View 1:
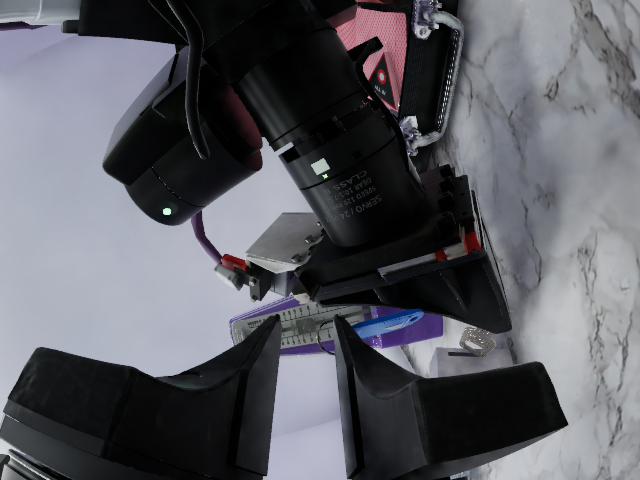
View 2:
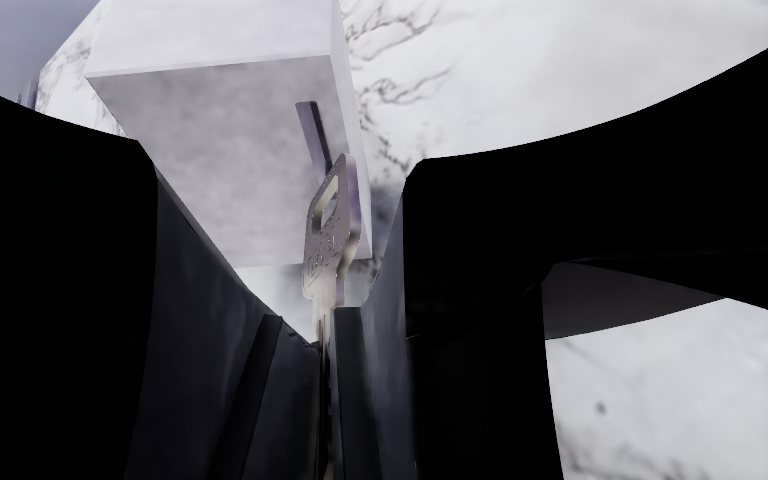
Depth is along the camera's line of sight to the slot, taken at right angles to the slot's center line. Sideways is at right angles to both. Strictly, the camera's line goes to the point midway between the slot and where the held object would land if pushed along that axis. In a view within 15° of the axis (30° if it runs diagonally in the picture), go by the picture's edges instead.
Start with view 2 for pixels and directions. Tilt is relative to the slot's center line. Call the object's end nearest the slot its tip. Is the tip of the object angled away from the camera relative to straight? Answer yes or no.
no
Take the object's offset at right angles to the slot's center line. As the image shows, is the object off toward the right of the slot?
Yes
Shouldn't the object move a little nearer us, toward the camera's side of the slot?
Yes
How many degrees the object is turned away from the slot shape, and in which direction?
29° clockwise
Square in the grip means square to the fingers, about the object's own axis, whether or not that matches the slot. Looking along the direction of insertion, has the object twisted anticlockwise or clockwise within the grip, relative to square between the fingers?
clockwise
